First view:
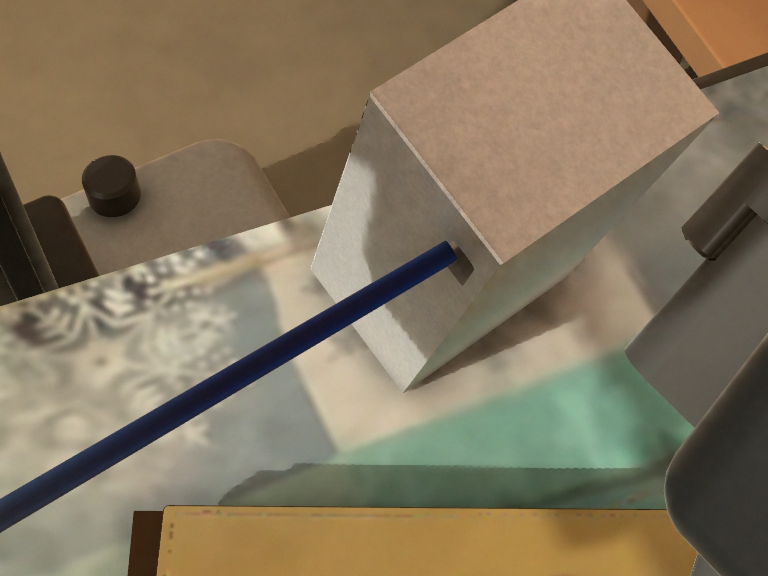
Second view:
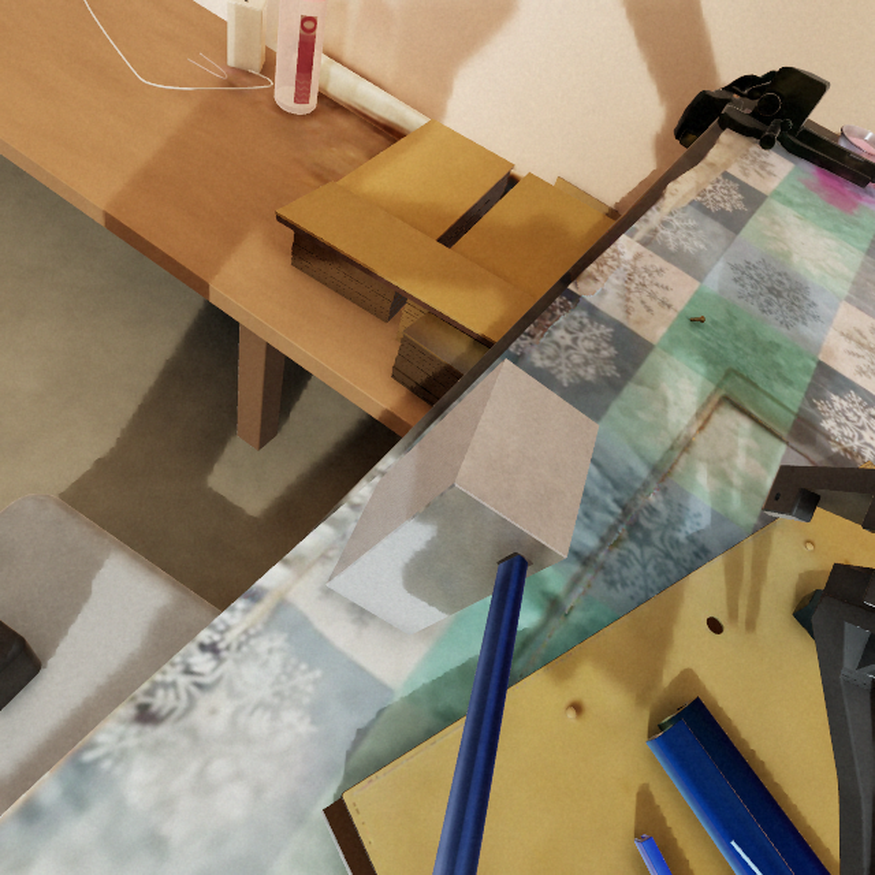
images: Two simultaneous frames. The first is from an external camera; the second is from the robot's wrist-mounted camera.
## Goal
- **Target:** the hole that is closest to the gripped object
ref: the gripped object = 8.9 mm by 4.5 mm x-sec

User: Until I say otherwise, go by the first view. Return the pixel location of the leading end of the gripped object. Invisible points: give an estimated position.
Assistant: (442, 255)
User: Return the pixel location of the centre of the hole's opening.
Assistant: (457, 263)
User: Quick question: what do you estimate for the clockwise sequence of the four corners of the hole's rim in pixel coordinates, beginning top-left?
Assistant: (452, 238), (475, 268), (462, 286), (440, 258)
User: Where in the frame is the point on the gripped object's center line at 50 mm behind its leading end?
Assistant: (230, 379)
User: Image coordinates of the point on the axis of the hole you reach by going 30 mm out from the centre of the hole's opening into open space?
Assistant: (333, 348)
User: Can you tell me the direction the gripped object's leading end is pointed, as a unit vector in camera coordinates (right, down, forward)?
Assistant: [0.75, -0.44, 0.50]
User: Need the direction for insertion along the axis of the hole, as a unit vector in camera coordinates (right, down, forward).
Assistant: [0.79, -0.53, 0.31]
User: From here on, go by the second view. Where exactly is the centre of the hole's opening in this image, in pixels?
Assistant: (514, 563)
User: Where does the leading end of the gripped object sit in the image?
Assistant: (513, 563)
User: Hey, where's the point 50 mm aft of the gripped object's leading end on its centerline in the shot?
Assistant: (484, 715)
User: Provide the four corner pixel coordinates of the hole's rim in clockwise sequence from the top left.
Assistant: (495, 562), (516, 551), (535, 563), (513, 574)
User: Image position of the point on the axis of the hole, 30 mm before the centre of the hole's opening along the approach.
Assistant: (487, 651)
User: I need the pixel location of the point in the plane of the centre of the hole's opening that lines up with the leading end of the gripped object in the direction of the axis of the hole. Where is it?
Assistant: (516, 555)
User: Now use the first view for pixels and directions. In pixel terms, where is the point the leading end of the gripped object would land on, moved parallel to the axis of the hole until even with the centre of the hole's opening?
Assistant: (454, 247)
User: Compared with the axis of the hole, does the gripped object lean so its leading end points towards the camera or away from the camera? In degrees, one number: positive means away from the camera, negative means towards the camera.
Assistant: 12
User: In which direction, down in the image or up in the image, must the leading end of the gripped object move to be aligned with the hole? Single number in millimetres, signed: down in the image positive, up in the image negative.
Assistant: 2.9
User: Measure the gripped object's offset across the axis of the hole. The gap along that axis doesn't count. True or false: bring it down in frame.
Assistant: True
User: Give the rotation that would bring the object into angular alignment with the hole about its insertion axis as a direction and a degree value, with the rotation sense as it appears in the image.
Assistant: anticlockwise 11 deg
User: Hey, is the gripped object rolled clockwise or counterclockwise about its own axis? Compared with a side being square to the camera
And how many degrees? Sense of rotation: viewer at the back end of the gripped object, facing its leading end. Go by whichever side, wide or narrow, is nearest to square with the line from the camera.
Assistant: 0 degrees
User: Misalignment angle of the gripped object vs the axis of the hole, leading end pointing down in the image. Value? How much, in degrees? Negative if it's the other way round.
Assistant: 3
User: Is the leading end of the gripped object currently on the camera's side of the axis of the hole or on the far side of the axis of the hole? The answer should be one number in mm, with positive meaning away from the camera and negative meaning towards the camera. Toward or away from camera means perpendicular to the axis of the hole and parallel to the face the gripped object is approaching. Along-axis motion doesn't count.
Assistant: -3.5
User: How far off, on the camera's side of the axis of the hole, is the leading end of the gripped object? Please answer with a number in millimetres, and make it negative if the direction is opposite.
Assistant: 3.5
